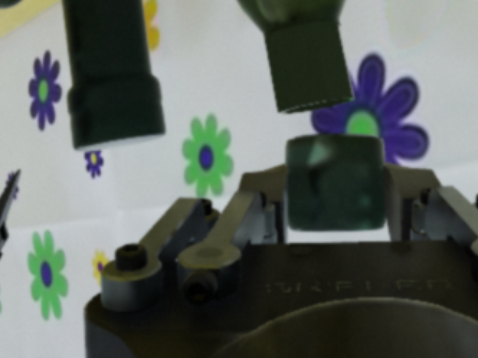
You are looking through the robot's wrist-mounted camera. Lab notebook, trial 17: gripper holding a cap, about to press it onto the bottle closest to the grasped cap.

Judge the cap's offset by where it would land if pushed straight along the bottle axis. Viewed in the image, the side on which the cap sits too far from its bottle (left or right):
Right
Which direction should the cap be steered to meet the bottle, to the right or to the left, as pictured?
It should be steered to the left.
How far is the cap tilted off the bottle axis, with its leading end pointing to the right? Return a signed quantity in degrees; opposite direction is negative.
10
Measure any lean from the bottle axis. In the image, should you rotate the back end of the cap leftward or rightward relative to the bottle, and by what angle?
Rightward, 10°
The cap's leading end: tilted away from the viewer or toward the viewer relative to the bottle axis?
away
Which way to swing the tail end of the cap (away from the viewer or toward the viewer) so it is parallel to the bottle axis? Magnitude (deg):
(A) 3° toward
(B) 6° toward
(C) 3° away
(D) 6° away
C
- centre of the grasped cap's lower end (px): (334, 137)
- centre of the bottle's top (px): (317, 106)
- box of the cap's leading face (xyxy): [286, 132, 382, 141]
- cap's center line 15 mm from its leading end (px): (335, 184)
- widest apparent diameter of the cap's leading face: 96 px
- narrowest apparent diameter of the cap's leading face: 9 px
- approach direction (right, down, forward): [-0.19, -0.96, 0.22]
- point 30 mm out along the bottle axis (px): (335, 199)
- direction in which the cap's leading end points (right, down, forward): [-0.02, -0.96, 0.27]
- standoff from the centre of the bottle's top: 10.8 mm
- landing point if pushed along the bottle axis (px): (327, 104)
